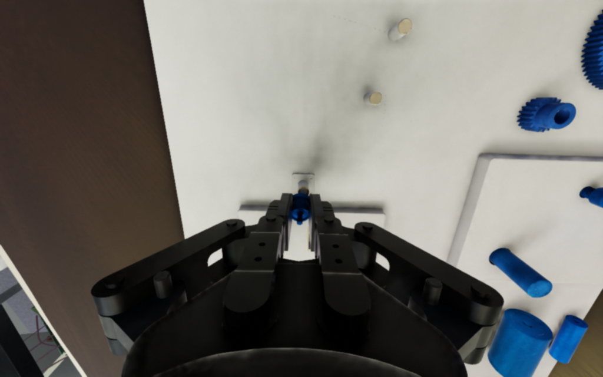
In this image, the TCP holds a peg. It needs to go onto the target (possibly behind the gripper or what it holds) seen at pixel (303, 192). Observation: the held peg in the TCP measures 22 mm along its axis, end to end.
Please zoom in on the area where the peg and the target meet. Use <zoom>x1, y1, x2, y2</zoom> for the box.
<zoom>250, 180, 350, 280</zoom>
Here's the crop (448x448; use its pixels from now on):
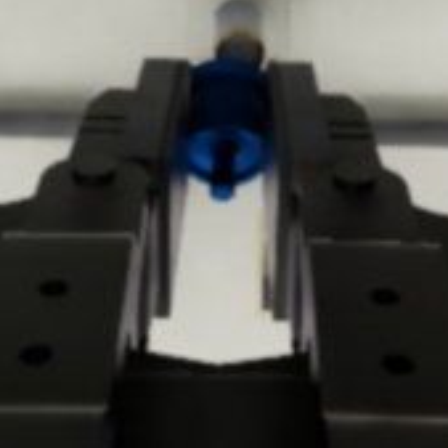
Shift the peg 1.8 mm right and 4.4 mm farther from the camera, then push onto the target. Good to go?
No. That move goes the wrong way. Tilt the peg's back end 20.0 deg closer to the camera, pivoting on its leading end. Shift the peg 1.8 mm right and 4.4 mm closer to the camera. Then push it straight on.
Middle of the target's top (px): [239, 54]
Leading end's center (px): [228, 87]
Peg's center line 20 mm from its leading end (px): [224, 184]
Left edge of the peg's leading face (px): [183, 86]
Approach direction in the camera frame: [0.01, -0.36, 0.93]
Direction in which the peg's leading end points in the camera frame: [0.03, -0.66, 0.75]
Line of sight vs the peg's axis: 43.8 deg
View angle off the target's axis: 22.0 deg
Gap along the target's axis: 3.3 mm
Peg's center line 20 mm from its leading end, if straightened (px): [226, 145]
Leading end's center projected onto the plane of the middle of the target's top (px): [228, 79]
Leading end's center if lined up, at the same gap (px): [239, 62]
